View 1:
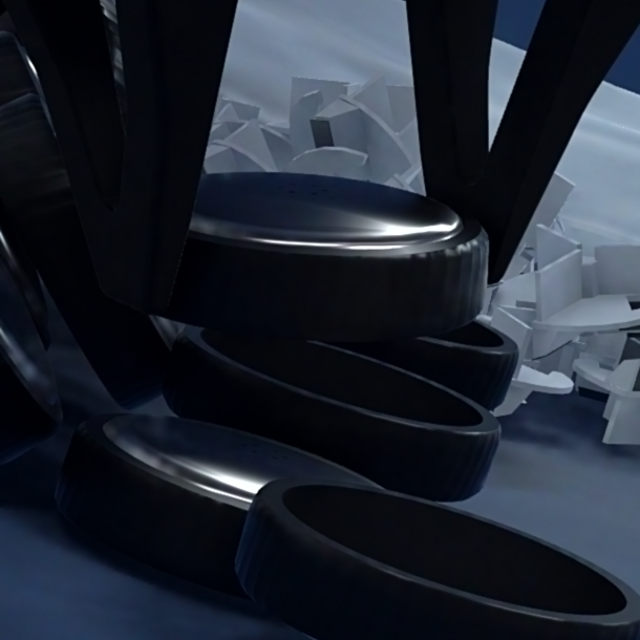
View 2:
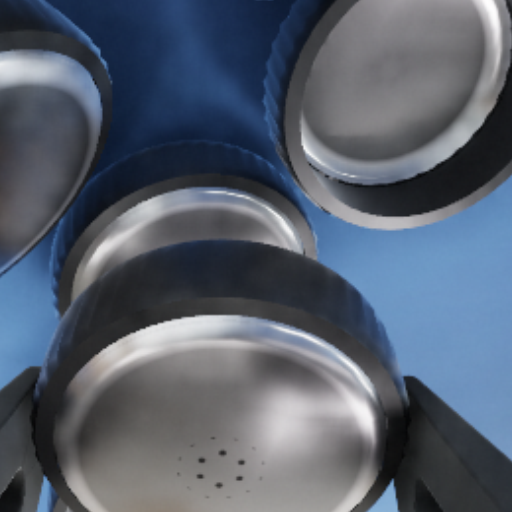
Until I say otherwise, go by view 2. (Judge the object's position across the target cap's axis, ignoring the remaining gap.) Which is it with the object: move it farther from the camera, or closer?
Move it farther from the camera, 3 mm.
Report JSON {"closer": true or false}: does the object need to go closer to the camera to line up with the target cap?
{"closer": false}
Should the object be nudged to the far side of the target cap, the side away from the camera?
Yes
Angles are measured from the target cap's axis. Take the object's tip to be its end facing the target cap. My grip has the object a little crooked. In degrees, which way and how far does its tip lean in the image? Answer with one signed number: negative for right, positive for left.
-13°
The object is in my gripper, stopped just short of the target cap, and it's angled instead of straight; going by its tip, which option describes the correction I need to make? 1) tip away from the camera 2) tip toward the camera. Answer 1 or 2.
2
